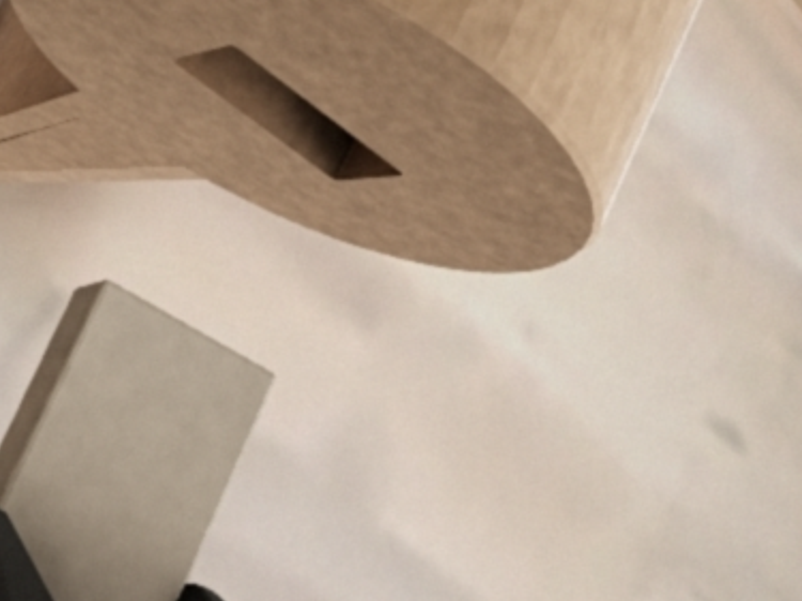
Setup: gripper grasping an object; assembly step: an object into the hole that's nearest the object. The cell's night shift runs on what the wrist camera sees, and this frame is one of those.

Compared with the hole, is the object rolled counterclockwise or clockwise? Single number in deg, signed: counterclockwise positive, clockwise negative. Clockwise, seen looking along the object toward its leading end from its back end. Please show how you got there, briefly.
Across its leading end, its midline runs from (90, 281) to (259, 376)
Matched to the hole, that would run from (96, 280) to (252, 377)
So it's rolled about 8° counterclockwise
Answer: 8
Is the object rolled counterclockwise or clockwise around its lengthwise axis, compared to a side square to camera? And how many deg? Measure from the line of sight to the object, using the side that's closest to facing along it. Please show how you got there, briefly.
Across its leading end, its midline runs from (90, 281) to (259, 376)
Square to the camera, that would run from (83, 287) to (270, 372)
So it's rolled about 19° clockwise
Answer: Clockwise, 19°
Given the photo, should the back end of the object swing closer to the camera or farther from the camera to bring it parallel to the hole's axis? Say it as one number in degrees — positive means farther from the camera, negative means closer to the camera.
3
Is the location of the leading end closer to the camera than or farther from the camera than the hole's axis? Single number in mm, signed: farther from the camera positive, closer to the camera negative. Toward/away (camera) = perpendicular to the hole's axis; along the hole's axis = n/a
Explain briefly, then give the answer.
Leading end at (176, 330), hole at (287, 117)
Gap along the axis ≈ 22.0 mm
Pushed straight in, it lands at (282, 116)
Its miss has a component of 1.3 px farther from the camera
Scale that way ≈ 3.95 px/mm
Offset = 1.3 / 3.95 = 0.3 mm
Answer: 0.3
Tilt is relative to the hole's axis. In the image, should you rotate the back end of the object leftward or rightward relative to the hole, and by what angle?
Leftward, 2°
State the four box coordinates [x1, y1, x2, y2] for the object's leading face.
[74, 276, 280, 378]
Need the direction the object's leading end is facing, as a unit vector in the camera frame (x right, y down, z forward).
[0.40, -0.89, 0.23]
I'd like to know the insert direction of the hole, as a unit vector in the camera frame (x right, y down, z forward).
[0.44, -0.88, 0.18]
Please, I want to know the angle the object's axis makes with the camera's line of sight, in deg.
76°
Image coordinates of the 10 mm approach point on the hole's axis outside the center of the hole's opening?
(240, 213)
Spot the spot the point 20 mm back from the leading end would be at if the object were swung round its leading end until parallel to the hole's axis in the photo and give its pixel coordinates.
(74, 536)
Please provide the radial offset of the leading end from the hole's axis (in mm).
0.5 mm
